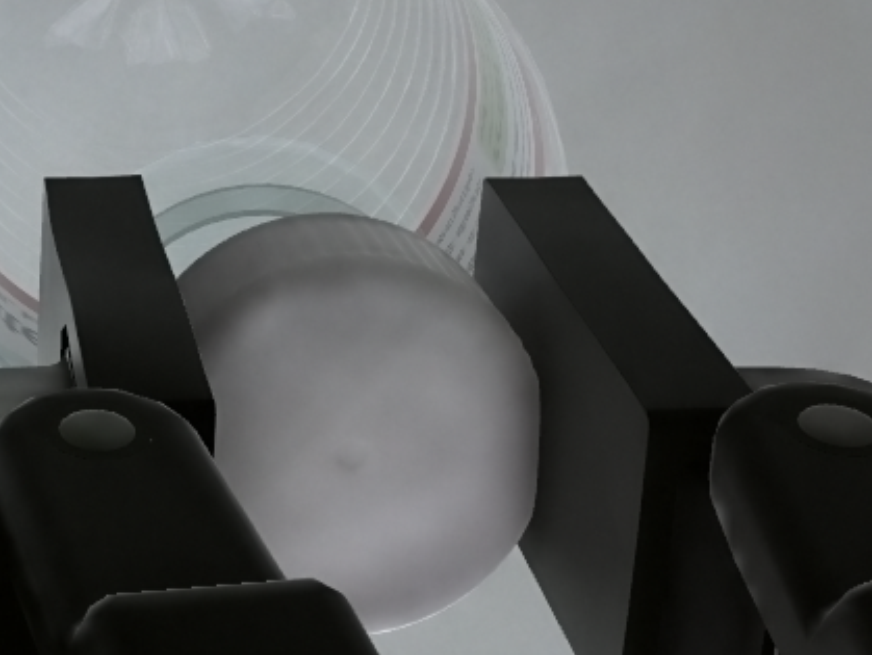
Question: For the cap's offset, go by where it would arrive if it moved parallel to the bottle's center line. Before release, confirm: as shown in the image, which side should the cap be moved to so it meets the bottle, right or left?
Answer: Left
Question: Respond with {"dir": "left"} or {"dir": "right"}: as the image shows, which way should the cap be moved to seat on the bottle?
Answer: {"dir": "left"}
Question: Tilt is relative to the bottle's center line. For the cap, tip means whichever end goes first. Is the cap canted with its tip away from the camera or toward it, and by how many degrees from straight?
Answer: Tip away from the camera, 2°
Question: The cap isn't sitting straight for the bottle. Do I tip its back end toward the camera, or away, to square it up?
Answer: Away
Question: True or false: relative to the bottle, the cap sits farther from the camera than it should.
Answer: False
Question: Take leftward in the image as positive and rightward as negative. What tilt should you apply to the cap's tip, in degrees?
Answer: -5°
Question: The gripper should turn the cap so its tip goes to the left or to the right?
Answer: So the tip goes to the right.
